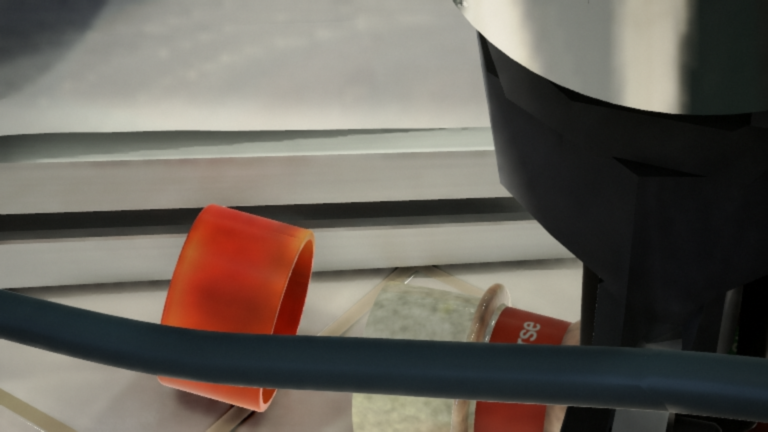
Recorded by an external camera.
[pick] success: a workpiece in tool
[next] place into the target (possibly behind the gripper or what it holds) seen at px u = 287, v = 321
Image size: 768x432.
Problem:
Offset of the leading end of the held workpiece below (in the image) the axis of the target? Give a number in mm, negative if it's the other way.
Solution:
3.8
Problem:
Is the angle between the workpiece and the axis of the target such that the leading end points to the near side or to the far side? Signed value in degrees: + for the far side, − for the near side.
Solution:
9
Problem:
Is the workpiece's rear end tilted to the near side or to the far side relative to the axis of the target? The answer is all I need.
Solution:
near side
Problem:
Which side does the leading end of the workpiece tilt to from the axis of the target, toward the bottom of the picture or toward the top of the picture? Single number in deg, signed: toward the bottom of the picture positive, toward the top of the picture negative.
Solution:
5
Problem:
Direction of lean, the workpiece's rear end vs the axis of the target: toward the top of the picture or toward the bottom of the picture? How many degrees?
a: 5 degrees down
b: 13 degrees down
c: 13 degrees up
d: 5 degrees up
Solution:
d
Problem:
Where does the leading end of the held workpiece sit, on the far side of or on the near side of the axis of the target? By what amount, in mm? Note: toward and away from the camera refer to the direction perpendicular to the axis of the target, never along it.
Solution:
1.5 mm to the near side
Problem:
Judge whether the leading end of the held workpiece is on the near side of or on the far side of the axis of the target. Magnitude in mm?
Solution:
1.5 mm to the near side
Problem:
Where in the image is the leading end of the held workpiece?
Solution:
(377, 363)
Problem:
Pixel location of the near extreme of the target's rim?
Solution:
(276, 317)
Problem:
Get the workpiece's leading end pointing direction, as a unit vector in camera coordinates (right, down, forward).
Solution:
[-0.95, -0.16, 0.25]
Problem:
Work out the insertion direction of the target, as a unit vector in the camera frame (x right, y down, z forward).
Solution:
[-0.96, -0.26, 0.11]
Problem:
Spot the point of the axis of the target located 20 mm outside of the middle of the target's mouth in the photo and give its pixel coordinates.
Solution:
(372, 344)
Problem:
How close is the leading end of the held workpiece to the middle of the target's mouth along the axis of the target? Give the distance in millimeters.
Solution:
22.5 mm
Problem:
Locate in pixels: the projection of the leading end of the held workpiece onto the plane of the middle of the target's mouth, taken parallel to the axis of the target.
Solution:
(282, 337)
